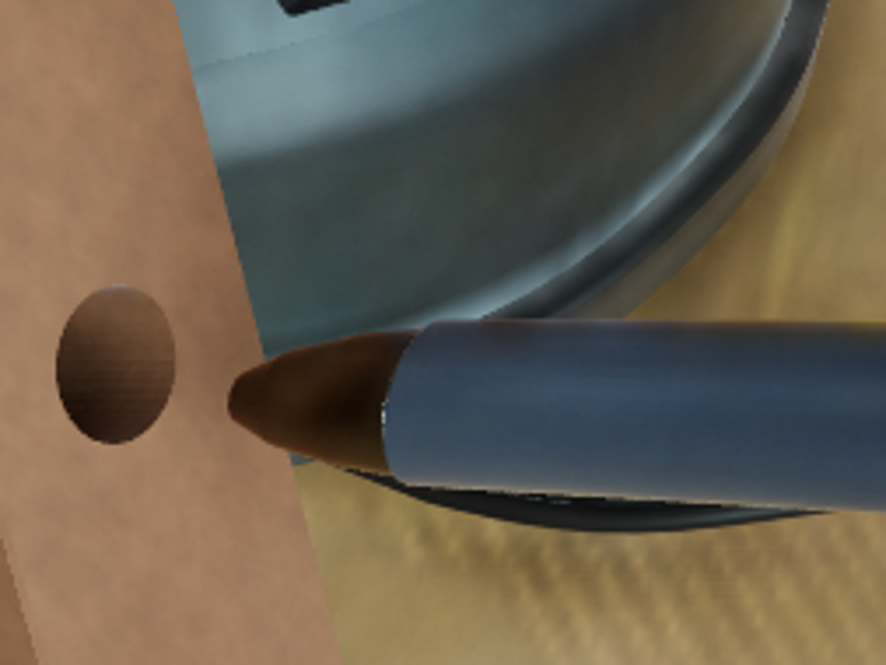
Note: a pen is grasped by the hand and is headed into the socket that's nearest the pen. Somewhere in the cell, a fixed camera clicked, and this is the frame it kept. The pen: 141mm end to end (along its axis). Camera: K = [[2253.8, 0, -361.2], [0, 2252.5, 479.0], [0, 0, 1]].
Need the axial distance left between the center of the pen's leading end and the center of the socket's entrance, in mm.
8.9

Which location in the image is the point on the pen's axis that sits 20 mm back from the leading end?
[558, 408]

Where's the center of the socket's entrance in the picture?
[117, 364]

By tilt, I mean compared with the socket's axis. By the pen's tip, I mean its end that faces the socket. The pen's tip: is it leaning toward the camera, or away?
toward

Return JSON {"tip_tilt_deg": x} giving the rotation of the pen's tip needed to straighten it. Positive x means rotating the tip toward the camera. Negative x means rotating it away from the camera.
{"tip_tilt_deg": -9}

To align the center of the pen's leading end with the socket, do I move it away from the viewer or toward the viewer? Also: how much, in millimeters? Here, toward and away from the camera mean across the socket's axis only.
1.3 mm toward

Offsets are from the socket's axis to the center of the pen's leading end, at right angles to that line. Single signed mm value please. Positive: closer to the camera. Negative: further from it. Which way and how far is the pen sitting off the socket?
-1.3

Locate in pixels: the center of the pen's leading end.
[238, 399]

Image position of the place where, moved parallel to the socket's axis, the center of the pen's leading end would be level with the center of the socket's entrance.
[131, 398]

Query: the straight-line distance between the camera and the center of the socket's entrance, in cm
14.7 cm

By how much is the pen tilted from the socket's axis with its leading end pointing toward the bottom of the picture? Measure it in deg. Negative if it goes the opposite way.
-1

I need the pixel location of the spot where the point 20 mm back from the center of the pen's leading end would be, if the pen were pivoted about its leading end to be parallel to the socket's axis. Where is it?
[526, 399]

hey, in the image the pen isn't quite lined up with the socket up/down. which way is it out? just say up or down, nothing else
down

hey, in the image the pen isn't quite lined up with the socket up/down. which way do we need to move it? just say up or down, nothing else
up

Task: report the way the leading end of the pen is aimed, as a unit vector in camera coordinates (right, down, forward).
[-0.68, -0.05, 0.74]

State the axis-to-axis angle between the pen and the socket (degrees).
9
